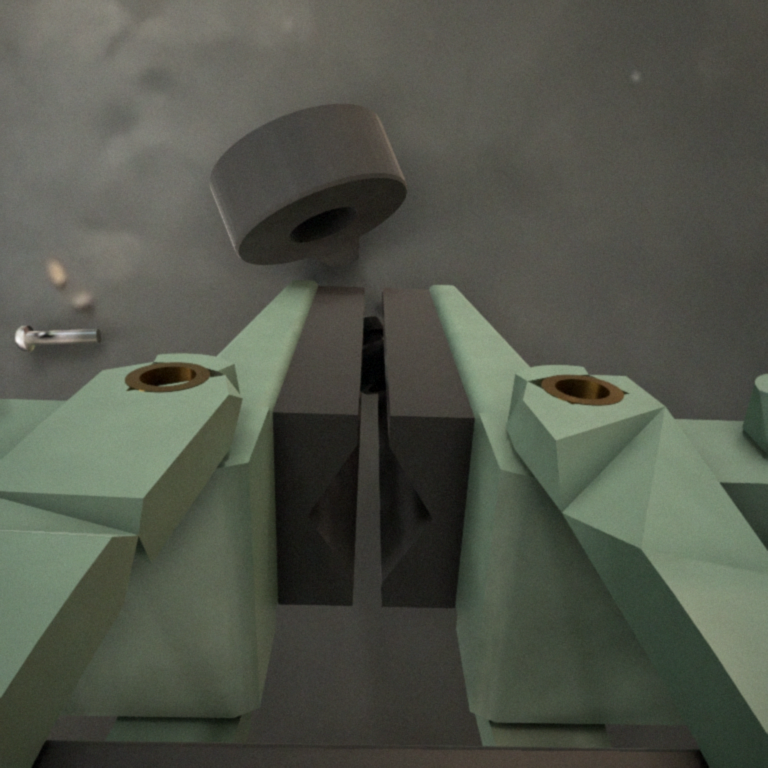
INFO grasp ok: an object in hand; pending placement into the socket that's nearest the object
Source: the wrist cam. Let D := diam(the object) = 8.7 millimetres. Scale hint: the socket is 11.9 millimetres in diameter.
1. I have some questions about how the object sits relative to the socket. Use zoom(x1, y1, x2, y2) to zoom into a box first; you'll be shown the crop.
zoom(170, 130, 450, 410)
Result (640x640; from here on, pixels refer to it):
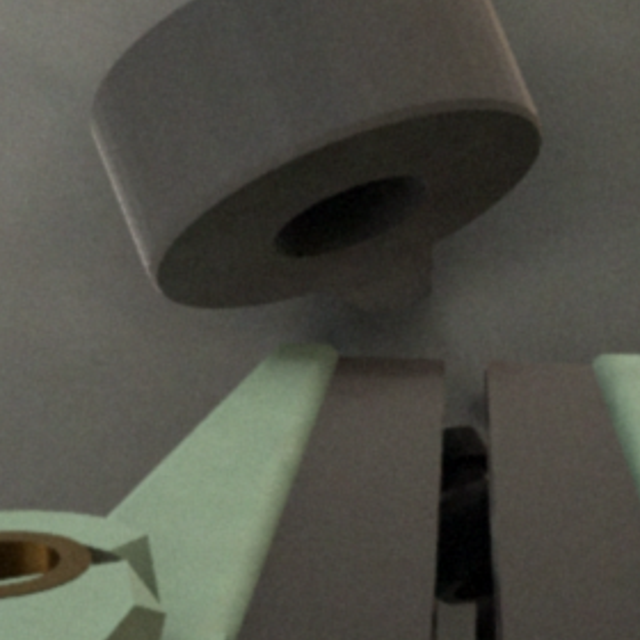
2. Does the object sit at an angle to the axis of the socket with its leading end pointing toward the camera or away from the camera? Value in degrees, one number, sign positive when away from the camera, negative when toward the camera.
+13
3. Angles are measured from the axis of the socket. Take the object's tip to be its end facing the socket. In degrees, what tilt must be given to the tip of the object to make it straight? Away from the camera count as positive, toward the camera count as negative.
-13°
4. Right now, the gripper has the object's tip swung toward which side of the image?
Right
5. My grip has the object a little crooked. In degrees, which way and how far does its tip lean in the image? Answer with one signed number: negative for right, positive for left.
-3°
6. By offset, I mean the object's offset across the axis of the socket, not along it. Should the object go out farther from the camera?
No
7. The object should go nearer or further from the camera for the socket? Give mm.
Nearer, 1.6 mm.
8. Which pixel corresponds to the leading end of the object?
(442, 437)
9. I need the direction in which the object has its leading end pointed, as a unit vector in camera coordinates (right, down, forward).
[-0.31, -0.91, 0.28]
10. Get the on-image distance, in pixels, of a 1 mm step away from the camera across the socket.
4.6
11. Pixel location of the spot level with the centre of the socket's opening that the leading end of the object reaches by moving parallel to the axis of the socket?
(356, 224)
